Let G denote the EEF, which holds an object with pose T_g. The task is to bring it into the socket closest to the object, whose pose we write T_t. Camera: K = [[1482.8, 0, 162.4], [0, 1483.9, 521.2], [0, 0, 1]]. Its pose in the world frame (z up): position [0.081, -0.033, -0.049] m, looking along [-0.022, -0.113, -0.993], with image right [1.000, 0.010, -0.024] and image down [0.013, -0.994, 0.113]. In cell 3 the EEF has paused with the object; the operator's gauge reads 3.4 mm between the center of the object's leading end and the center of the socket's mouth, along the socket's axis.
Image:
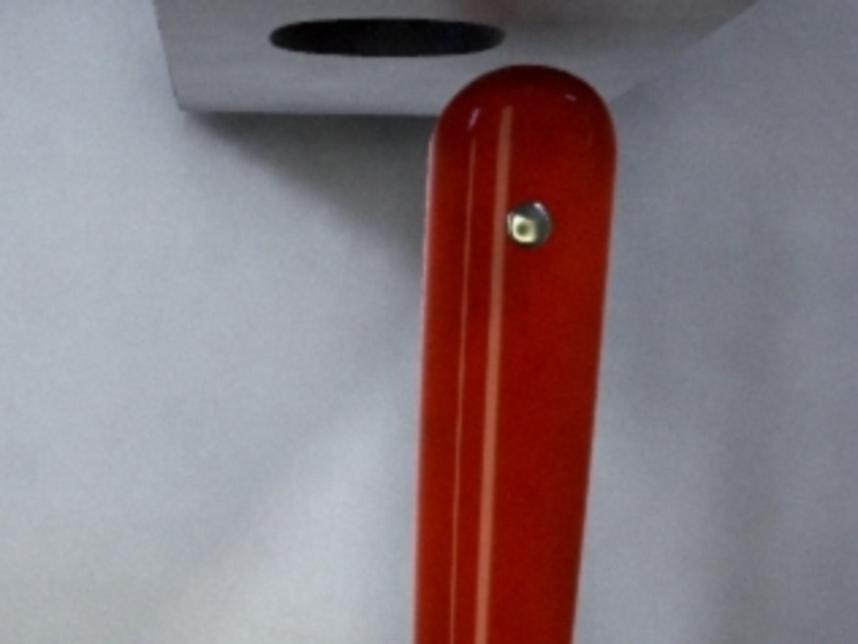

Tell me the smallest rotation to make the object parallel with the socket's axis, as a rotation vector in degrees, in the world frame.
[0, 0, 1]
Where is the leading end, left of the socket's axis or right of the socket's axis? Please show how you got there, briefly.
Leading end at (527, 66), socket at (386, 38)
Gap along the axis ≈ 3.4 mm
Pushed straight in, it lands at (529, 32)
Its miss has a component of 142.8 px right
Scale that way ≈ 9.72 px/mm
Offset = 142.8 / 9.72 = 14.7 mm
Final answer: Right
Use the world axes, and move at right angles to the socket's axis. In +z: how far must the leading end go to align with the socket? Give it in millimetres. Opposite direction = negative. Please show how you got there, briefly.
Move right ≈ -14.7 mm, along [0.99, -0.01, 0.16]
Move away from the camera ≈ 2.3 mm, along [0.16, 0.00, -0.99]
z: -14.7 × 0.16 + 2.3 × -0.99 = -4.6 mm
Final answer: -4.6
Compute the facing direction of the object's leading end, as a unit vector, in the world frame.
[0.03, 1.00, 0.00]
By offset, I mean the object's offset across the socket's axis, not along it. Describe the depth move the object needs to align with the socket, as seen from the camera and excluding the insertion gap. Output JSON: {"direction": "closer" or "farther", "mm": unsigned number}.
{"direction": "farther", "mm": 2.3}
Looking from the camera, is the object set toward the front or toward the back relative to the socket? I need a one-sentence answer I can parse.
It is set toward the front.
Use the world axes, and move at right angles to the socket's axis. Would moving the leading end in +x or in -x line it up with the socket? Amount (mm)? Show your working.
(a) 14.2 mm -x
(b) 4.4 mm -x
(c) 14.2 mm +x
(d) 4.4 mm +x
Move right ≈ -14.7 mm, along [0.99, -0.01, 0.16]
Move away from the camera ≈ 2.3 mm, along [0.16, 0.00, -0.99]
x: -14.7 × 0.99 + 2.3 × 0.16 = -14.2 mm
Final answer: a
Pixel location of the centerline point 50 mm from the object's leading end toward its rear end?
(496, 545)
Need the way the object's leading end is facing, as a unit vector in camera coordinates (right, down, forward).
[0.04, -0.99, -0.12]
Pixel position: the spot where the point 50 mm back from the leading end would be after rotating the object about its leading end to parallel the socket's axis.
(502, 545)
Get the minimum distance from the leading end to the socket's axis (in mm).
14.9 mm
